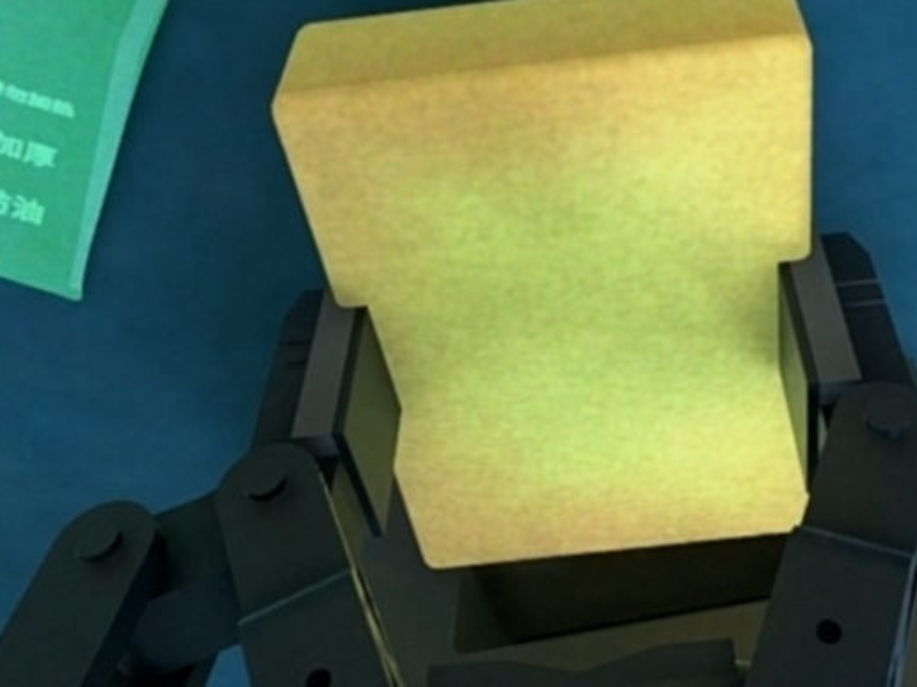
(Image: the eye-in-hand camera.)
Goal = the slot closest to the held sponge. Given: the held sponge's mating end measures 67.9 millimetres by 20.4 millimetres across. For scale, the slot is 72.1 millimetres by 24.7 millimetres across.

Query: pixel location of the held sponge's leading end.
(614, 505)
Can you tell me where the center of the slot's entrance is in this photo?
(638, 565)
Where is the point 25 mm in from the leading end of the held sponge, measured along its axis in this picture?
(596, 415)
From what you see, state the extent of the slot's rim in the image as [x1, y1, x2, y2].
[451, 478, 840, 656]
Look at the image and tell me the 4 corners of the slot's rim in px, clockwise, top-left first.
(464, 546), (816, 478), (840, 587), (451, 656)
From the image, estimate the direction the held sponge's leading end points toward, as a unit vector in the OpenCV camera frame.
[0.12, 0.78, 0.61]
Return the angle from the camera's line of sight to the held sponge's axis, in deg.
35.9
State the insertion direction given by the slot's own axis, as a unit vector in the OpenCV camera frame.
[0.26, 0.81, 0.53]
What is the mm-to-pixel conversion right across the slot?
5.3
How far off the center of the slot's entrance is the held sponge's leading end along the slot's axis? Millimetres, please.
17 mm
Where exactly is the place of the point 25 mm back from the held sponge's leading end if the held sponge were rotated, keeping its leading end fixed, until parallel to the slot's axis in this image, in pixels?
(576, 408)
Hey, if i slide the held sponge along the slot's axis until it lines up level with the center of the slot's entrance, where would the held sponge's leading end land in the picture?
(637, 564)
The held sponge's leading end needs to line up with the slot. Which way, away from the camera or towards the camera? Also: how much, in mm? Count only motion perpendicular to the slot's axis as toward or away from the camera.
0 mm
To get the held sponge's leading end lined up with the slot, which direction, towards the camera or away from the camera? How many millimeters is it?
0 mm
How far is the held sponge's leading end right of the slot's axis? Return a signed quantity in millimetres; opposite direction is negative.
0
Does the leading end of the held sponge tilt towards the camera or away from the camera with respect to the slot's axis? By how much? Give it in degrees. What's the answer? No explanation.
7.1 deg away
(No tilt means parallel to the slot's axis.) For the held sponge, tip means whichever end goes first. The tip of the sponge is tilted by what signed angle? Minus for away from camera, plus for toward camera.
-7.1°
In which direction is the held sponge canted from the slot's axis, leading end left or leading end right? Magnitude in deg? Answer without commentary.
6.4 deg left
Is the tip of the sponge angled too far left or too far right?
Too far left
